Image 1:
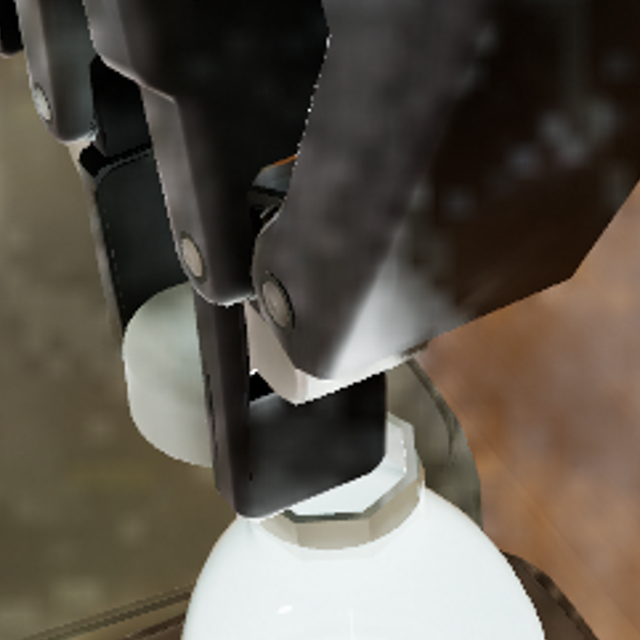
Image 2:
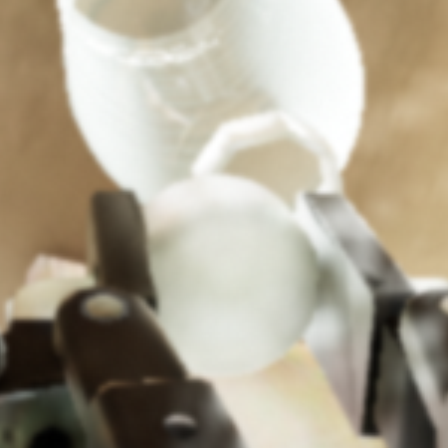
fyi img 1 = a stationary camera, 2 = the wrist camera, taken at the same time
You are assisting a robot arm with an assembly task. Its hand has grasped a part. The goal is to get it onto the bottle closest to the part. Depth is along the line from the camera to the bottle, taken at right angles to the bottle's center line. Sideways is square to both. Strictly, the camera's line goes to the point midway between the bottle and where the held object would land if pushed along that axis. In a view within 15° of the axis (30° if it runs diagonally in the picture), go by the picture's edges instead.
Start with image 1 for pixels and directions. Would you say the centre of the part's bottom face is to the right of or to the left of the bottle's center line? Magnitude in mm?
Left, 11.2 mm
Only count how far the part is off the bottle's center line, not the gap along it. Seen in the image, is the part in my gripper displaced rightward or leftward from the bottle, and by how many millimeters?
Leftward, 11.2 mm
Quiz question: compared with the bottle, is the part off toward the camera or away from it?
Away from it
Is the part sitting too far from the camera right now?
Yes
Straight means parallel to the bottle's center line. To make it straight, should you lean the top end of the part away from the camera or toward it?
toward
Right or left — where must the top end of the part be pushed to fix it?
It must be pushed to the left.
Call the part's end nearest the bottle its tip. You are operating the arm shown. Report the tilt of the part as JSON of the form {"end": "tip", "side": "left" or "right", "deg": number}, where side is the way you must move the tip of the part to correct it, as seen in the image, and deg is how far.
{"end": "tip", "side": "right", "deg": 6}
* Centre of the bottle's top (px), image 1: (328, 456)
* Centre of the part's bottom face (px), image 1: (234, 396)
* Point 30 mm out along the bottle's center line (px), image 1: (304, 289)
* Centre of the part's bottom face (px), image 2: (212, 261)
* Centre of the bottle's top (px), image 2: (273, 197)
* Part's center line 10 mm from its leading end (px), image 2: (224, 287)
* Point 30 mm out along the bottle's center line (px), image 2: (320, 294)
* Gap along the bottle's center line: 7.7 mm
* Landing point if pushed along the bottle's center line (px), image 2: (204, 237)
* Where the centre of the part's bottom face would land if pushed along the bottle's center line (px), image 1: (242, 434)
